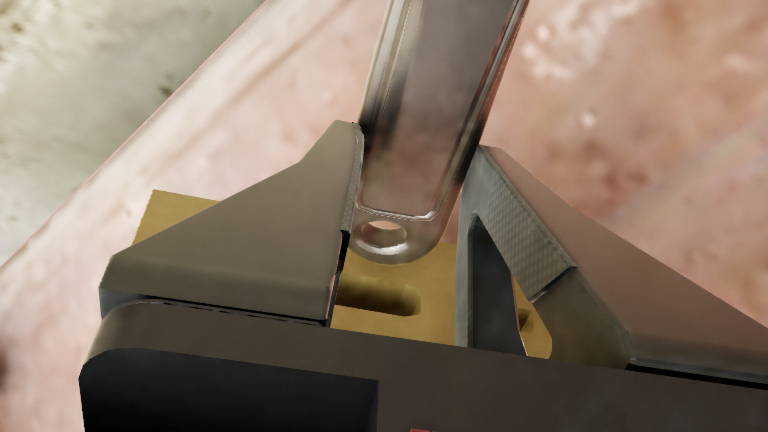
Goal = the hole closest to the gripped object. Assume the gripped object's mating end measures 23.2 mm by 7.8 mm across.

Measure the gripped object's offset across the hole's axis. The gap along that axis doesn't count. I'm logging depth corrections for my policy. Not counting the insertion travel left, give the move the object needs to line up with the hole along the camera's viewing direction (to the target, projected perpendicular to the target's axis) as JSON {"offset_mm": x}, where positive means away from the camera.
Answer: {"offset_mm": -2.3}
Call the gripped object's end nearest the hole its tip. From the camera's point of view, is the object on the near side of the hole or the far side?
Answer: The far side.
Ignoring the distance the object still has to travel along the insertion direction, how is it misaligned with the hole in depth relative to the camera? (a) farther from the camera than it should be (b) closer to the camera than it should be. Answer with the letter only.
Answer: a
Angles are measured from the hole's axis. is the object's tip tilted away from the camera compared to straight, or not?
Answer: yes
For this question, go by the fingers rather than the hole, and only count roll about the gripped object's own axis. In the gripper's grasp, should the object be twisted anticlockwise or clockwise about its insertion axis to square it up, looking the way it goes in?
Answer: Anticlockwise
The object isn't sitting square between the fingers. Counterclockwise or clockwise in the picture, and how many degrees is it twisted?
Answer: Clockwise, 2°
